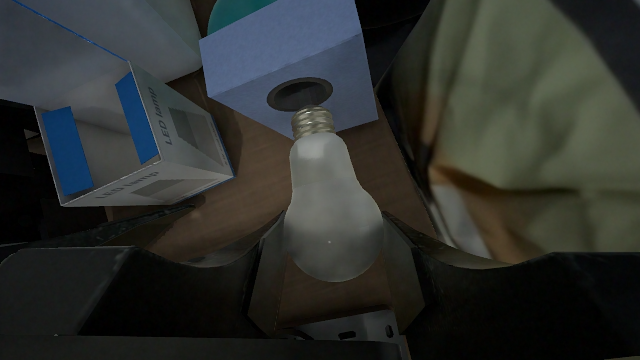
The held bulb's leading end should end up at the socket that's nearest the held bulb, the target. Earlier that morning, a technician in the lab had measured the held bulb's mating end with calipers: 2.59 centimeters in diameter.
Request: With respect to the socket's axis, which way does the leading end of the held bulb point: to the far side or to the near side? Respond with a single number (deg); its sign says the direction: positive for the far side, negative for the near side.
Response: 1

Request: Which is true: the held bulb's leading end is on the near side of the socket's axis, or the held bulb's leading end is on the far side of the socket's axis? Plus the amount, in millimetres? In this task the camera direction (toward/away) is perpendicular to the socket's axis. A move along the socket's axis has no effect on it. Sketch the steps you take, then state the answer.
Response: Leading end at [309, 107], socket at [300, 96]
Gap along the axis ≈ 1.9 mm
Pushed straight in, it lands at [308, 104]
Its miss has a component of 9.7 px to the far side
Scale that way ≈ 0.76 px/mm
Offset = 9.7 / 0.76 = 12.8 mm
Answer: Far side, 12.8 mm

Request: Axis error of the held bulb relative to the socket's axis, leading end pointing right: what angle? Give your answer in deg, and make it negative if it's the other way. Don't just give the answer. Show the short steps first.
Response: Leading end at [309, 107]
50 mm back along its center line: [324, 186]
If it were straight, that would be at [325, 186]
The difference has a component of 1.1 px left
At about 1.68 px/mm, that's 1.1 / 1.68 = 0.7 mm
Its back end leans asin(0.7 / 50) = 1° that way, so its leading end points right
Answer: 1

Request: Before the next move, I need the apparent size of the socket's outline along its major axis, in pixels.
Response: 54 px

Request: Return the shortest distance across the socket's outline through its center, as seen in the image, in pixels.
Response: 26 px

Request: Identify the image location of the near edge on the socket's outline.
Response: [296, 82]

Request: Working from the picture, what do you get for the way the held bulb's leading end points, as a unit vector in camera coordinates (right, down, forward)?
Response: [-0.19, -0.97, 0.13]

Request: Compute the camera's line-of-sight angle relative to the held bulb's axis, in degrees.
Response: 65°

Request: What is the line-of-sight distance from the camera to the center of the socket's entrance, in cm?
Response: 14.0 cm

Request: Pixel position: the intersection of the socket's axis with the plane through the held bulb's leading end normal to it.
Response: [300, 99]
